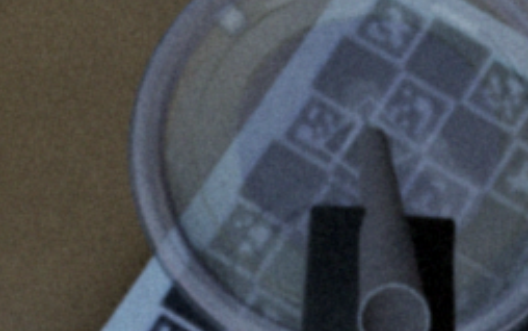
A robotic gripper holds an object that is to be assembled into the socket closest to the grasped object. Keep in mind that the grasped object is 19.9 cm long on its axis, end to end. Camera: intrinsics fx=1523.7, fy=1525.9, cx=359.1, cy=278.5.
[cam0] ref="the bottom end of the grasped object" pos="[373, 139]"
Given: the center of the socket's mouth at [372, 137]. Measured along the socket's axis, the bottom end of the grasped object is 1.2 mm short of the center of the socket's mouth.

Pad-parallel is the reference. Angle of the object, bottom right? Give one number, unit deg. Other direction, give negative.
0.0
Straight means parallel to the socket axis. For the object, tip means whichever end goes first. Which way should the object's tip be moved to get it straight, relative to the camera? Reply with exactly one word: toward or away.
toward
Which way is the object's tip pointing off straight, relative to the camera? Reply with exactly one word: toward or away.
away
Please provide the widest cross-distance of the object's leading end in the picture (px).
29 px
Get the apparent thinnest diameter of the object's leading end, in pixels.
28 px
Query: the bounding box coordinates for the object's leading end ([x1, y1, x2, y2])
[359, 125, 387, 154]
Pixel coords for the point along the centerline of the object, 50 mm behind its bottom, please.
[375, 160]
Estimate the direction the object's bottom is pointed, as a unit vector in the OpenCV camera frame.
[0.00, -0.16, 0.99]
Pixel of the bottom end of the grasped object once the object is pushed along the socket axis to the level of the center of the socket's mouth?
[373, 141]
